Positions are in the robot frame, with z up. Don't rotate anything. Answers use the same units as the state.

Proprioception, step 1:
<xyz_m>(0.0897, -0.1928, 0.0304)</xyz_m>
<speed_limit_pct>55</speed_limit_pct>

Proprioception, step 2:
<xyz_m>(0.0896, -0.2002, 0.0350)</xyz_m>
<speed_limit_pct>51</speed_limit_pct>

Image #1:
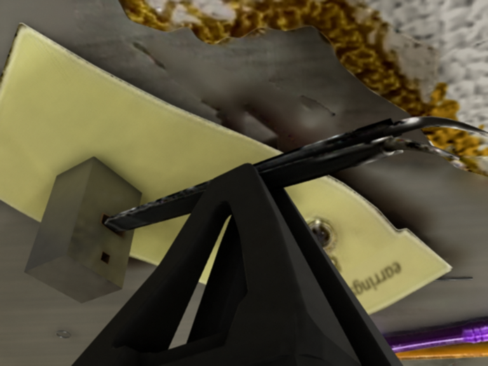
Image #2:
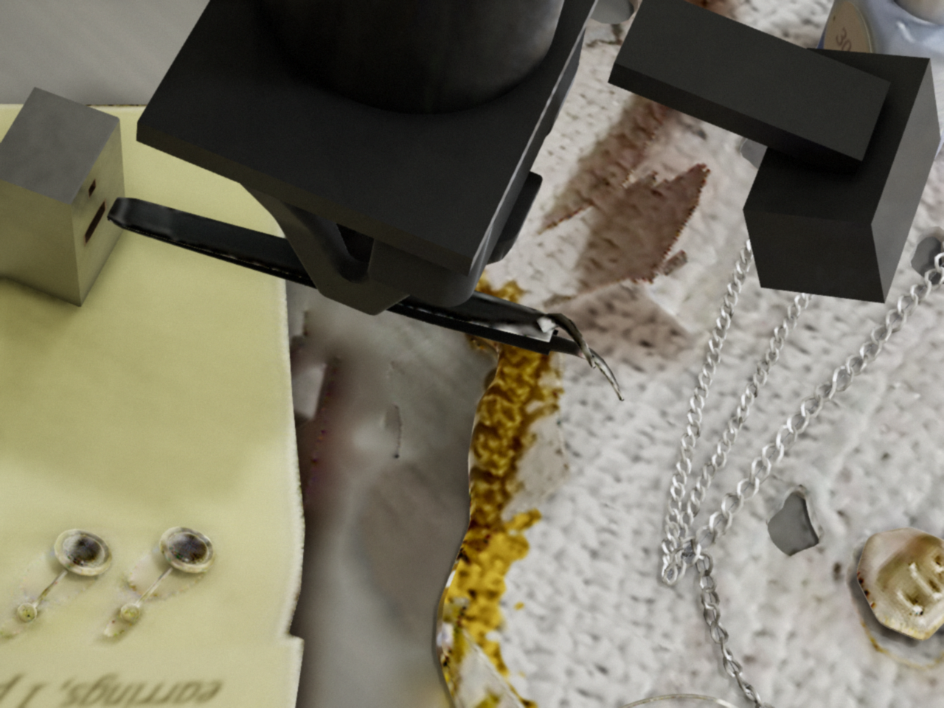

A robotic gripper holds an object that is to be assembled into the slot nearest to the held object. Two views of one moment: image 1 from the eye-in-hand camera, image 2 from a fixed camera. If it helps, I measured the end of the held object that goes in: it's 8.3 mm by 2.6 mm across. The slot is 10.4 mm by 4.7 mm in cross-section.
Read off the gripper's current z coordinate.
0.0350 m
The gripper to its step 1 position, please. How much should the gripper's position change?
(0.0001, 0.0074, -0.0046)
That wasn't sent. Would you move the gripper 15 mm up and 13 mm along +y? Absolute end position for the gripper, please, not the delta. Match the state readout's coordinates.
(0.0896, -0.1872, 0.0500)
